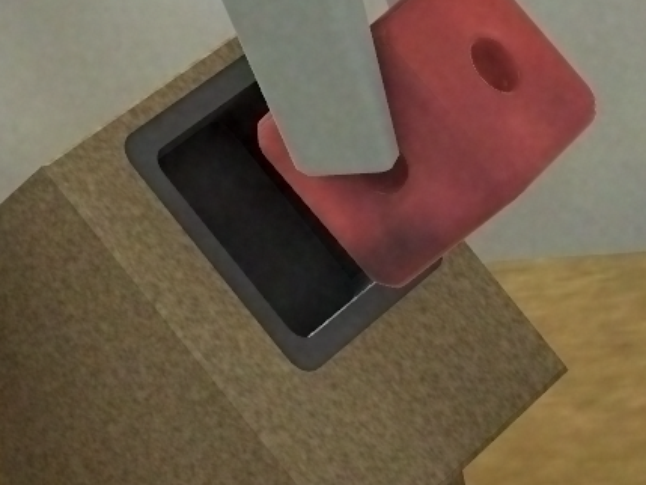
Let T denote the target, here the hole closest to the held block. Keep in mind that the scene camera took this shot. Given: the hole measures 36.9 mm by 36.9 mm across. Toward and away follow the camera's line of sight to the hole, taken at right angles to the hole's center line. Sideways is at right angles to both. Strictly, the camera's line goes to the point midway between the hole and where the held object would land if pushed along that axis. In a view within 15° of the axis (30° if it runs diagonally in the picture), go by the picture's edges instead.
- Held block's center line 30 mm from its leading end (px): [483, 74]
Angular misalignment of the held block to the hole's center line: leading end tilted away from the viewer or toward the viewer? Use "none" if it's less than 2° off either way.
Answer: none
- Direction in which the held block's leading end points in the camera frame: [-0.58, 0.50, 0.65]
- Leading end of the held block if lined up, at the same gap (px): [338, 159]
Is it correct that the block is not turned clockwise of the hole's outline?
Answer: Yes
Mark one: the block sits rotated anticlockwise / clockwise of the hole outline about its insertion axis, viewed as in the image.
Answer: anticlockwise
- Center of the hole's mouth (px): [287, 202]
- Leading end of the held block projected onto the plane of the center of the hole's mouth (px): [309, 217]
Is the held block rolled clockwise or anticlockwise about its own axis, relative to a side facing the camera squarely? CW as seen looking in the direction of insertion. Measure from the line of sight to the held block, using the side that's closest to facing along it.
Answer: Anticlockwise
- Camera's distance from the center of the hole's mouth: 56.6 cm
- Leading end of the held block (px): [360, 175]
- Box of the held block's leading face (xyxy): [241, 54, 473, 301]
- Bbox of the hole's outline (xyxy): [149, 67, 419, 344]
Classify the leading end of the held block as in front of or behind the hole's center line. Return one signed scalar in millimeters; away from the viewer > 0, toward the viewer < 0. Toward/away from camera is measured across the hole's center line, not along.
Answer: +1.6
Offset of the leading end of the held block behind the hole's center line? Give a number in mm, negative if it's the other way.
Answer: +1.6
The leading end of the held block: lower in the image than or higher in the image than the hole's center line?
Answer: Lower
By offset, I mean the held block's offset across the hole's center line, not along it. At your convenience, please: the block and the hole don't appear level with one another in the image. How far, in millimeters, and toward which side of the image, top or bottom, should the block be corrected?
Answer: Toward the top, 4.0 mm
